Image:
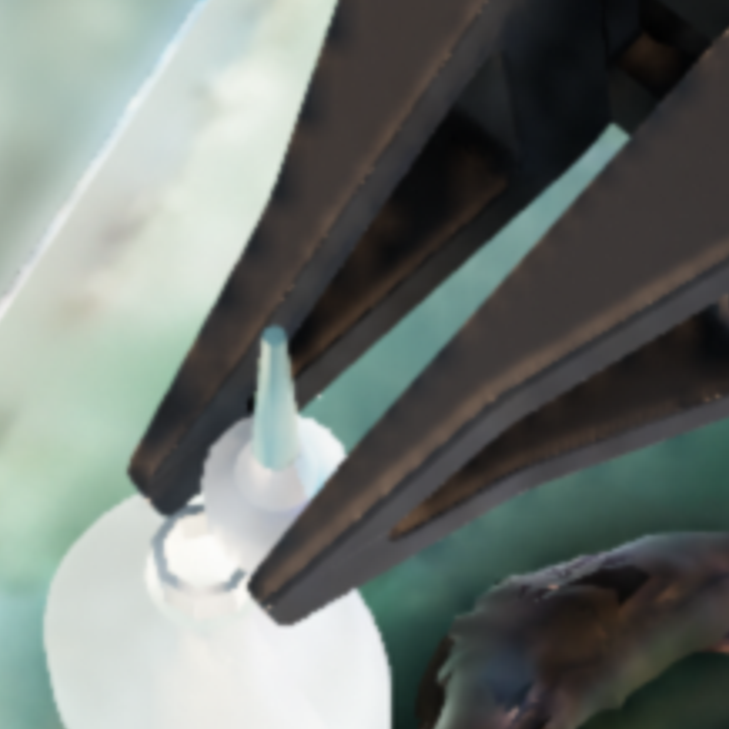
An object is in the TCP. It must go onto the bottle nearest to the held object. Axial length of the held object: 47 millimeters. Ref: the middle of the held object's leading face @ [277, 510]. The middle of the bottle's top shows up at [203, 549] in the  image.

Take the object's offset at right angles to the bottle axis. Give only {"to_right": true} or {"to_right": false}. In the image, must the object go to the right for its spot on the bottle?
{"to_right": false}
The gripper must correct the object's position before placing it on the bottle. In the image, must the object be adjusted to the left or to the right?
To the left
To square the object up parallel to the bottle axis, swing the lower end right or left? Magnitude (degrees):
0 degrees
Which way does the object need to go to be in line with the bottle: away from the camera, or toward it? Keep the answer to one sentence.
It needs to go away from the camera.
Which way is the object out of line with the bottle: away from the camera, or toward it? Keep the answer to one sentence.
It is out of line toward the camera.
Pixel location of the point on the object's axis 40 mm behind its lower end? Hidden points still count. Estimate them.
[274, 365]
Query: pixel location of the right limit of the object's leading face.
[351, 506]
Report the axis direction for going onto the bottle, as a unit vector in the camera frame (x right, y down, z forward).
[0.12, 0.42, 0.90]
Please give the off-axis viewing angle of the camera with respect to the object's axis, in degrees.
21 degrees
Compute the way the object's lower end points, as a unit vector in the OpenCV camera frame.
[0.11, 0.41, 0.90]
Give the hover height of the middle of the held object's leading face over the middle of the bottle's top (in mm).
14 mm
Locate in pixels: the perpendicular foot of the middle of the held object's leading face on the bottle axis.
[198, 506]
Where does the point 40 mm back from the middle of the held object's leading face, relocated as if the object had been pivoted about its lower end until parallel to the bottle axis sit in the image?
[272, 364]
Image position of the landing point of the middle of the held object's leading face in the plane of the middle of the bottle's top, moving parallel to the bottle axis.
[278, 554]
